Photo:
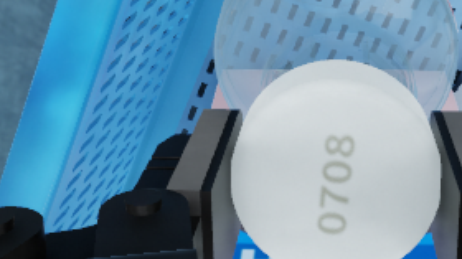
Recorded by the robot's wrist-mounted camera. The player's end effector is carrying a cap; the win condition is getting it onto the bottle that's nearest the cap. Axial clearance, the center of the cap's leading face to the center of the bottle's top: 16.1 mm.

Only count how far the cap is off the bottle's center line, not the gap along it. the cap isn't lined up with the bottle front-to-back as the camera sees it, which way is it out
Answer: forward, toward the camera
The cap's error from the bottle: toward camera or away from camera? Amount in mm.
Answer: Toward camera, 2.7 mm.
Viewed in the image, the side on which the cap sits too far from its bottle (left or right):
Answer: Left
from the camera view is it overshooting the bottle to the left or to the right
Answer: to the left
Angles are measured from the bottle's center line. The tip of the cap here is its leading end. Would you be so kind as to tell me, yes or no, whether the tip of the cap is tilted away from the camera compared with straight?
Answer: Yes
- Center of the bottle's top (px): [339, 122]
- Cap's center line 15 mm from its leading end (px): [335, 181]
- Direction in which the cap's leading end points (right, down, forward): [0.03, -0.24, 0.97]
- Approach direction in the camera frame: [0.01, -0.40, 0.92]
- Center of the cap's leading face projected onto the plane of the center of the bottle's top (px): [334, 111]
